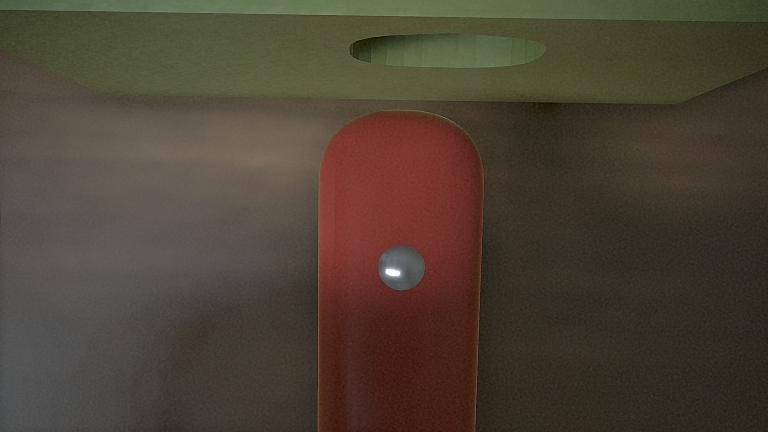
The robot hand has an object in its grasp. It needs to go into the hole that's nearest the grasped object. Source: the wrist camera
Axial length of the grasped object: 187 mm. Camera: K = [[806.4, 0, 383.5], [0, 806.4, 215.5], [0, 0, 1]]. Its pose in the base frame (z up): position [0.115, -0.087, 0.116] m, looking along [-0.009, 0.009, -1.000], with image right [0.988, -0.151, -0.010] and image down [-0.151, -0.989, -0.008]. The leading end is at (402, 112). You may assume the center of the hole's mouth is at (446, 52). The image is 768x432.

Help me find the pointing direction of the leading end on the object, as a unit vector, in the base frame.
[0.17, 0.98, -0.07]
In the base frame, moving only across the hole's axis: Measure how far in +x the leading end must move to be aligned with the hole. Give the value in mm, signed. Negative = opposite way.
4.3
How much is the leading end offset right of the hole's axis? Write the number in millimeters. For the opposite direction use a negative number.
-4.4
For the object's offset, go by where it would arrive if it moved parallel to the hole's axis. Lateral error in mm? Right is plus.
-4.4 mm
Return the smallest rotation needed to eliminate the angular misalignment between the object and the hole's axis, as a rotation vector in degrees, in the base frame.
[4, -1, 0]
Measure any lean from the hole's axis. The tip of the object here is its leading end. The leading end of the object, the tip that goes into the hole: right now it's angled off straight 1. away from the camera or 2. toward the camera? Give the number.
1
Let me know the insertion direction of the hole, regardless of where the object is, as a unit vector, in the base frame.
[0.17, 0.99, 0.00]
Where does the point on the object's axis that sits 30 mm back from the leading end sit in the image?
(396, 411)
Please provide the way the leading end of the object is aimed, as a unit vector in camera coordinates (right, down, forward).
[0.02, -1.00, 0.08]
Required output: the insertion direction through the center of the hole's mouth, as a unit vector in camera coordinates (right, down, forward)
[0.02, -1.00, 0.01]
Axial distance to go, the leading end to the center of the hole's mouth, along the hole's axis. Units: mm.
6.3 mm
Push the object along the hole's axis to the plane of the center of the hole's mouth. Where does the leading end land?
(403, 51)
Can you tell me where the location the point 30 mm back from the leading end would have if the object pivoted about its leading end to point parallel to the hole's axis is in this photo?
(397, 407)
